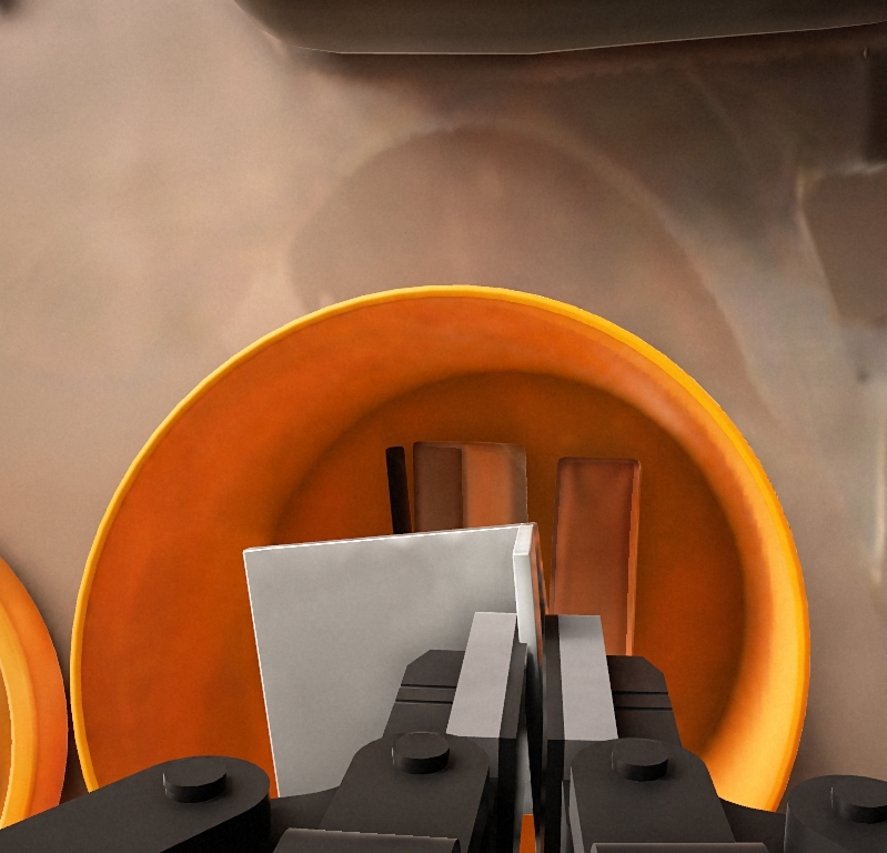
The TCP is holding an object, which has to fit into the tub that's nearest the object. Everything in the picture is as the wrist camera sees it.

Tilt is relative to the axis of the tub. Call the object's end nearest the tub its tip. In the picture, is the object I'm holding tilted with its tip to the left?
Yes

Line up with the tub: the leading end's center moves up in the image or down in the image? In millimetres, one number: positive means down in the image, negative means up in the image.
-1

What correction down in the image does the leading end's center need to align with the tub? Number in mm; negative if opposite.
-1

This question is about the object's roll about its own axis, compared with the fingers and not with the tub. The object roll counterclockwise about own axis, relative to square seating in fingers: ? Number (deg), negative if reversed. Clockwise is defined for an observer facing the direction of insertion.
9

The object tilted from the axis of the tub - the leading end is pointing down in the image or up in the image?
Up

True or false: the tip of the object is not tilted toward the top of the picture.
False

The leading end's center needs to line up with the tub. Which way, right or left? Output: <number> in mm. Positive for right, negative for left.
1
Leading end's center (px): [408, 677]
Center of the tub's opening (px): [436, 655]
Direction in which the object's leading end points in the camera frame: [0.01, 0.00, 1.00]

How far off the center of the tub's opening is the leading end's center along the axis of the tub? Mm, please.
Unclear from nearly end-on: probably 11 to 32 mm. A look from the side would help.
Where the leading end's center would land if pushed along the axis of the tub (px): [432, 662]
